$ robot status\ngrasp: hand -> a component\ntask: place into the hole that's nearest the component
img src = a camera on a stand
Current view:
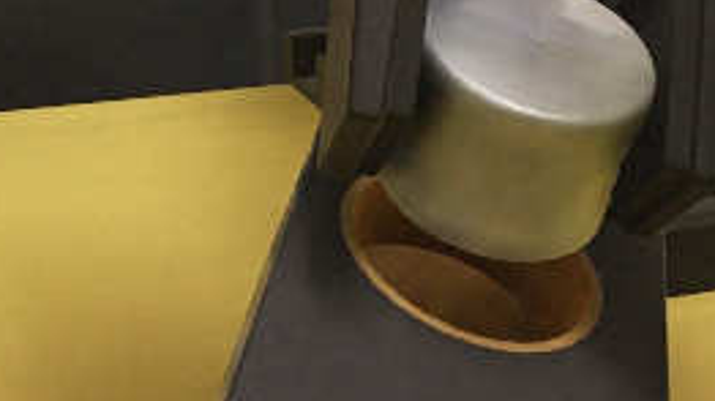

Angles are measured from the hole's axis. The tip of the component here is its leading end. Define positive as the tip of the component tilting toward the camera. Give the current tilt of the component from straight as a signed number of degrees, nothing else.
-6

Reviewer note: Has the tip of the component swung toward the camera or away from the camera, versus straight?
The tip has swung 6° away from the camera.

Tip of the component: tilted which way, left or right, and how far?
4° to the right

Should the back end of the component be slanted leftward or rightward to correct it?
It should be slanted rightward.

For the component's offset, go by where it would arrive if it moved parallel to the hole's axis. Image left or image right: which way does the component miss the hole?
Image left

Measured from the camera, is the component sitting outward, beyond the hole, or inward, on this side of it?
Inward

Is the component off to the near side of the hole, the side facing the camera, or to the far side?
near

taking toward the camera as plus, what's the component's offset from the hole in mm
+2.0 mm
